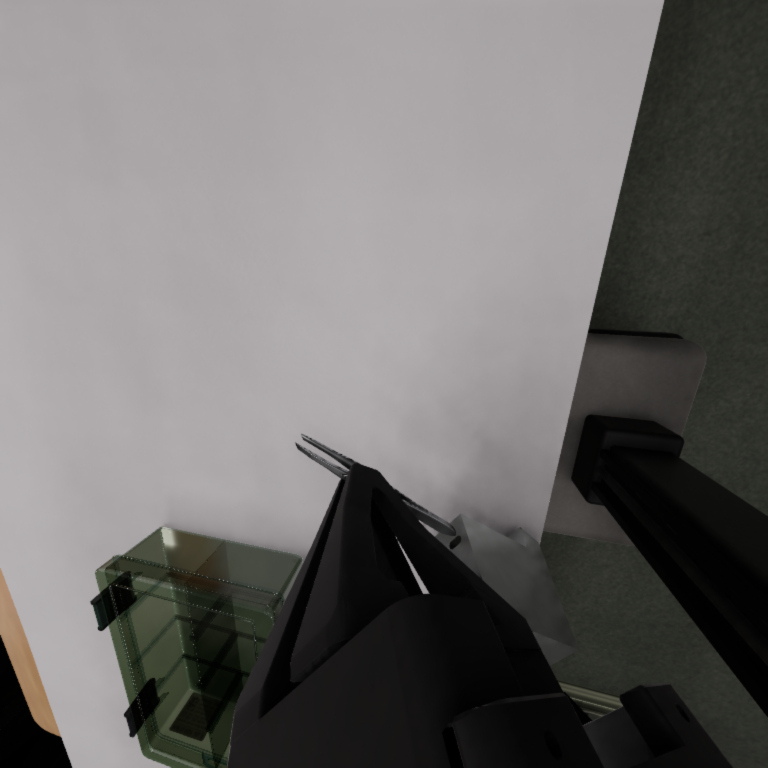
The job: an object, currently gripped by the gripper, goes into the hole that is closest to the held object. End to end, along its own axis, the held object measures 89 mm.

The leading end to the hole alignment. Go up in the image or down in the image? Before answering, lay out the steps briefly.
Leading end at [455, 534], hole at [455, 542]
Gap along the axis ≈ 1.0 mm
Pushed straight in, it lands at [456, 534]
Its miss has a component of 7.5 px up in the image
Scale that way ≈ 2.21 px/mm
Offset = 7.5 / 2.21 = 3.4 mm
Final answer: down
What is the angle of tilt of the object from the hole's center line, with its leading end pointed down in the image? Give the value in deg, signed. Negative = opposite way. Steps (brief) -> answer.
Leading end at [455, 534]
50 mm back along its center line: [370, 483]
If it were straight, that would be at [370, 493]
The difference has a component of 9.0 px up in the image
At about 2.34 px/mm, that's 9.0 / 2.34 = 3.8 mm
Its tail end leans asin(3.8 / 50) = 4° that way, so its leading end points down in the image
Final answer: 4
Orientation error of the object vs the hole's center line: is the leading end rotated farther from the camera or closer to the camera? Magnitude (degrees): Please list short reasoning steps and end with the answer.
If it were straight, the object would be seen about 50° from end-on
It's seen about 57° from end-on
Its tail end leans 57 - 50 = 7° farther from the camera, so its leading end points closer to the camera
Final answer: closer, 7°
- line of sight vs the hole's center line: 50°
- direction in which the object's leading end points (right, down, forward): [0.82, 0.55, 0.16]
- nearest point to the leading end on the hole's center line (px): [453, 541]
